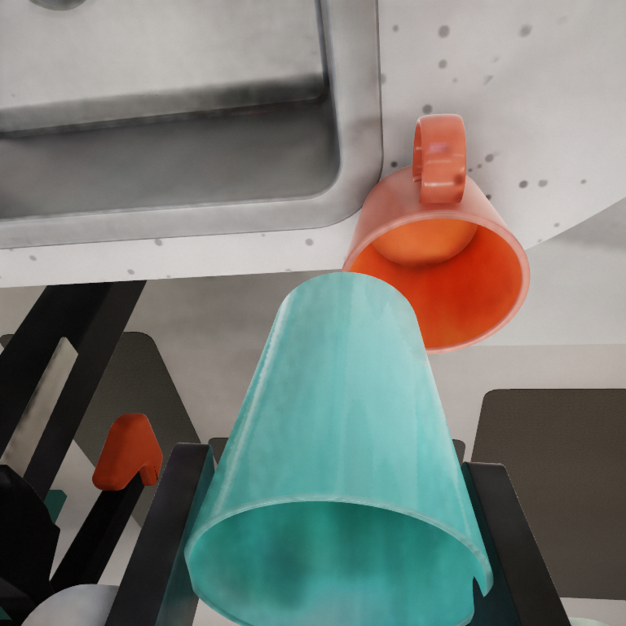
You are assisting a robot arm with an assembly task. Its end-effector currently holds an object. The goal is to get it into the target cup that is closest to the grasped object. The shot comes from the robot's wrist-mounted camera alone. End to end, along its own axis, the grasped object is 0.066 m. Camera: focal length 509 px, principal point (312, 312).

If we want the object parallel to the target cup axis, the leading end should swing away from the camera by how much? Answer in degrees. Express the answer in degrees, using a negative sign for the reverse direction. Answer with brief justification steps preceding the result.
Leading end at (345, 329)
50 mm back along its center line: (338, 500)
If it were straight, that would be at (337, 516)
The difference has a component of 15.0 px nearer to the camera
At about 2.56 px/mm, that's 15.0 / 2.56 = 5.9 mm
Its rear end leans asin(5.9 / 50) = 7° that way, so its leading end points further from the camera
Answer: -7
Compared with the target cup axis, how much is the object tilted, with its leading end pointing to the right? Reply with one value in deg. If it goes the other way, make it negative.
-1
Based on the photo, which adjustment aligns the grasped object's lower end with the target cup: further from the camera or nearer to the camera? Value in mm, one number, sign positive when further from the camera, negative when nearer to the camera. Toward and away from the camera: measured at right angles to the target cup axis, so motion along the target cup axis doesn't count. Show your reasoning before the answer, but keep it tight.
Leading end at (345, 329), target cup at (431, 292)
Gap along the axis ≈ 28.7 mm
Pushed straight in, it lands at (348, 262)
Its miss has a component of 35.2 px nearer to the camera
Scale that way ≈ 2.51 px/mm
Offset = 35.2 / 2.51 = 14.0 mm
Answer: +14.0
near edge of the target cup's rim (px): (432, 219)
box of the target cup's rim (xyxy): [345, 219, 522, 350]
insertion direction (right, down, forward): [0.08, -0.69, 0.72]
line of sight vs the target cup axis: 42 deg
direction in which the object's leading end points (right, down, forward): [0.08, -0.60, 0.80]
